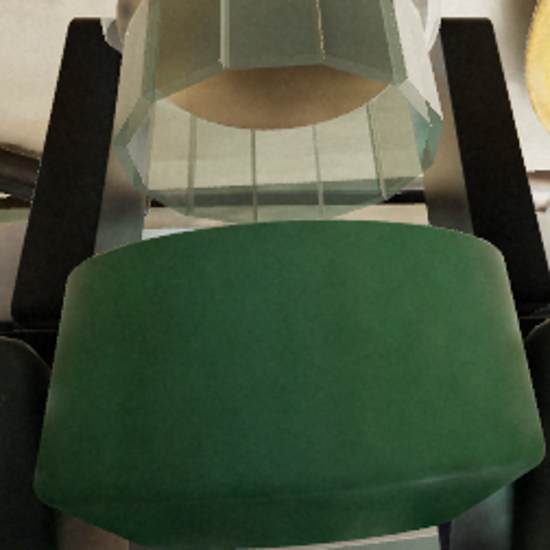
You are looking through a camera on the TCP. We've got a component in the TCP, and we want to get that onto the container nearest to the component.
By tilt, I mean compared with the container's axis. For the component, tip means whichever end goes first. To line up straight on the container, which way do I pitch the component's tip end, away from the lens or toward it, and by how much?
Away from the lens, 8°
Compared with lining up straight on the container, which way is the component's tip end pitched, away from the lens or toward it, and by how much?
Toward the lens, 8°
